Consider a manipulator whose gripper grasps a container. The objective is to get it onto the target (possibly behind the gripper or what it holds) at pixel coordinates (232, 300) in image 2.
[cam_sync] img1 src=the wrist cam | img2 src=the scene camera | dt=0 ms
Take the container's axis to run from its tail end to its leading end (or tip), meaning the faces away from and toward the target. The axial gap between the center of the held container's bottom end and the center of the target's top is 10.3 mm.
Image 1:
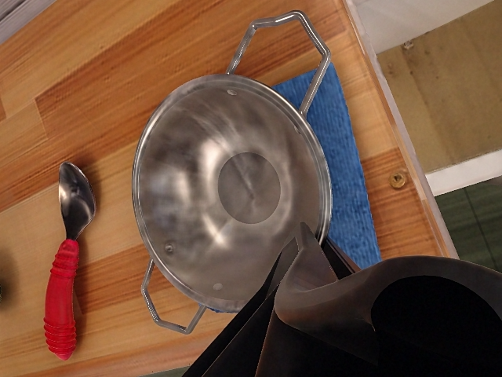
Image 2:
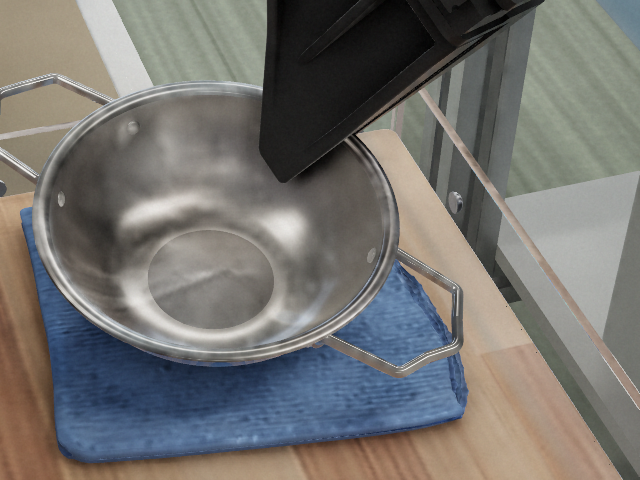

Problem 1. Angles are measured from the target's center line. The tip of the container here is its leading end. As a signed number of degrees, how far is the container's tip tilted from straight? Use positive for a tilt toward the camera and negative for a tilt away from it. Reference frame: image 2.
-9°
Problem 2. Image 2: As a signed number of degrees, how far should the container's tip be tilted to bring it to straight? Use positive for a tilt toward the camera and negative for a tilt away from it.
+9°
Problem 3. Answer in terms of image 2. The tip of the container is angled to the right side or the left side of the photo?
It is angled to the left side.
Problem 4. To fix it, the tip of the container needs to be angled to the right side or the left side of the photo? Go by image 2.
It needs to be angled to the right side.
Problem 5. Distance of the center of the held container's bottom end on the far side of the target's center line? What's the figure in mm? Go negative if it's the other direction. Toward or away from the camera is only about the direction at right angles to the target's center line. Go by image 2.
-2.6
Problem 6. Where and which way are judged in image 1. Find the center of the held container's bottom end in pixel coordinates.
(247, 188)
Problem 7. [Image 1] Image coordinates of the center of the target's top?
(260, 198)
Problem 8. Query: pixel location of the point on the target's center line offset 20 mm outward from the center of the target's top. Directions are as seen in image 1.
(246, 203)
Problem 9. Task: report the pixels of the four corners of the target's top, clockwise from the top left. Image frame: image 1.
(153, 127), (335, 59), (393, 288), (198, 312)
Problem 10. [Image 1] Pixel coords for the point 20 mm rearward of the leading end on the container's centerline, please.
(225, 193)
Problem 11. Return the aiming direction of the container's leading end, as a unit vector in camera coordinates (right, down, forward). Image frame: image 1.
[0.48, -0.11, 0.87]
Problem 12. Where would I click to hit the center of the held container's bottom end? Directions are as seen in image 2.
(210, 279)
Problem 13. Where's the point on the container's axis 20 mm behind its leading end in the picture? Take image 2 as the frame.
(214, 233)
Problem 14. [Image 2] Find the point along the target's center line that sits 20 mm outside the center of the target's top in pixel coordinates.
(234, 247)
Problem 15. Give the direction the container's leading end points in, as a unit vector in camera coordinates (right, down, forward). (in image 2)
[-0.10, 0.64, 0.76]
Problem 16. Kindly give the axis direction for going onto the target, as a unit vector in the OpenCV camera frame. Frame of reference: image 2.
[-0.06, 0.75, 0.66]
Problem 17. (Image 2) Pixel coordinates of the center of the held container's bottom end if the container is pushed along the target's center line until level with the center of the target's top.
(210, 306)
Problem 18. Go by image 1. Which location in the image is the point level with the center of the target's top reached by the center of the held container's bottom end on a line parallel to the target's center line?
(254, 187)
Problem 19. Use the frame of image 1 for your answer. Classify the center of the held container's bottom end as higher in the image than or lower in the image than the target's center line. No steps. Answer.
Higher
